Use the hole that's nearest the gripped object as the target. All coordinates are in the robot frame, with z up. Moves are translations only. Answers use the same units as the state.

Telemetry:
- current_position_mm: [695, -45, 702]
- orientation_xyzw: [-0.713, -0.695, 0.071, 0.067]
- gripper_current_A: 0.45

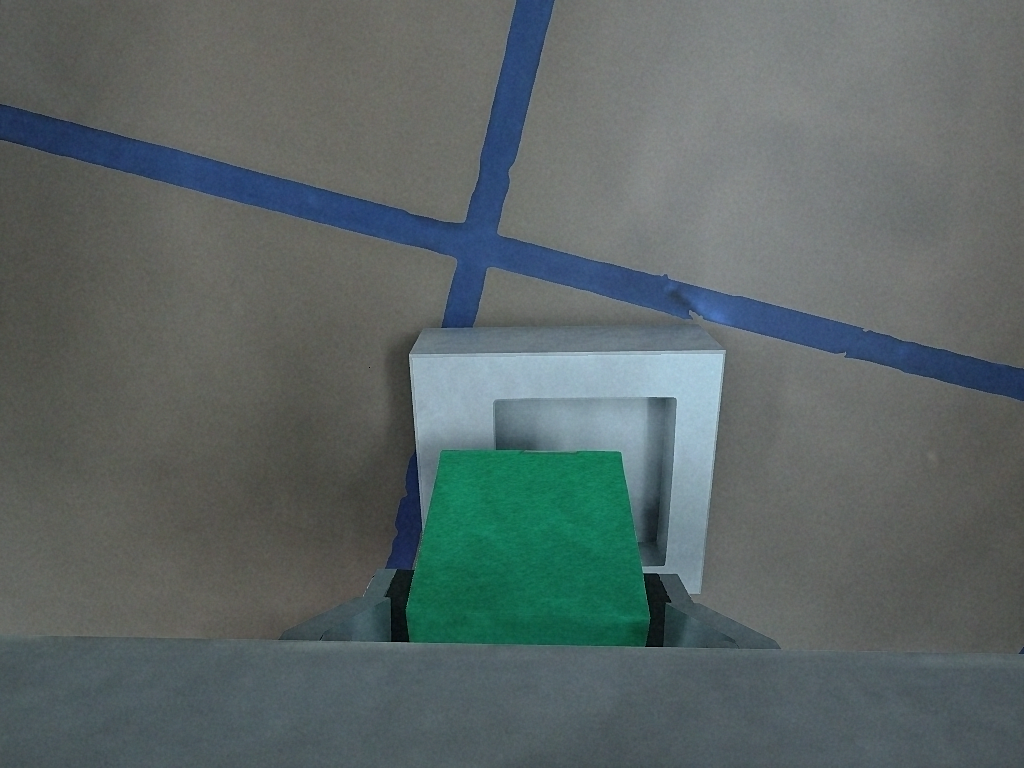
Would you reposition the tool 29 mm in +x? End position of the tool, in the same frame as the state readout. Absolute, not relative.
[724, -45, 702]
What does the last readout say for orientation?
[-0.713, -0.695, 0.071, 0.067]
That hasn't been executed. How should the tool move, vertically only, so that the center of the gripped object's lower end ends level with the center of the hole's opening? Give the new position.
[695, -45, 689]
